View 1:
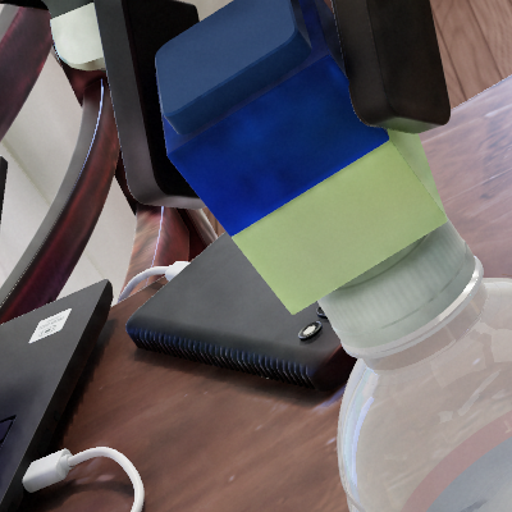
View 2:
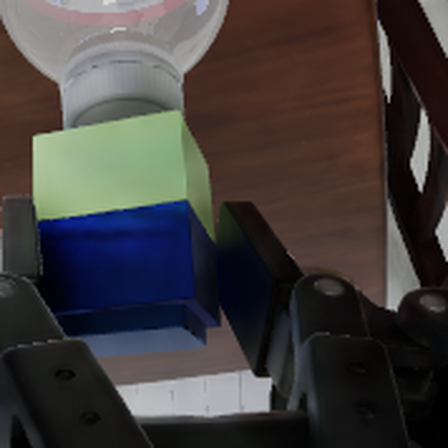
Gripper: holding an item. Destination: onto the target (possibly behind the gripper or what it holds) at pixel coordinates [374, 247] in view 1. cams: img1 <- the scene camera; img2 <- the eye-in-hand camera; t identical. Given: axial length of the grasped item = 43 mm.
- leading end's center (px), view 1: (357, 223)
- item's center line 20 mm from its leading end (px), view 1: (297, 142)
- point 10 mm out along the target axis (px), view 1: (346, 203)
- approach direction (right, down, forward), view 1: [0.48, 0.77, 0.42]
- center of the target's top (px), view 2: (124, 129)
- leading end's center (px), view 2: (125, 151)
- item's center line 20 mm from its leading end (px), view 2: (130, 237)
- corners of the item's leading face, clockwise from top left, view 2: (32, 135), (179, 108), (208, 166), (81, 186)
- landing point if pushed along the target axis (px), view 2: (124, 130)
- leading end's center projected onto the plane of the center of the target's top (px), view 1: (373, 248)
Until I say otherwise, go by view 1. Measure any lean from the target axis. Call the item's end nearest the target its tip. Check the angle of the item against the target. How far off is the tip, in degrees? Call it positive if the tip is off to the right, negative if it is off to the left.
+3°
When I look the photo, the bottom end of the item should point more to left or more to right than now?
left
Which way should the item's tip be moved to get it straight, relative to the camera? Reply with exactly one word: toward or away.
toward
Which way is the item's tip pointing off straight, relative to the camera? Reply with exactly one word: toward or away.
away
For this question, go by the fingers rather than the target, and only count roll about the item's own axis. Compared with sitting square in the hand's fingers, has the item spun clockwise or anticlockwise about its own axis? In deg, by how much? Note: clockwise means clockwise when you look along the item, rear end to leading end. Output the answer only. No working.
26° anticlockwise
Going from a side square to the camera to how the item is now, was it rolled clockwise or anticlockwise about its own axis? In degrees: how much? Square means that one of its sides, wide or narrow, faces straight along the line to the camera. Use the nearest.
11° clockwise
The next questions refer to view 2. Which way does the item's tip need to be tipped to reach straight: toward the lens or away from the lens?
Away from the lens, by 8°.
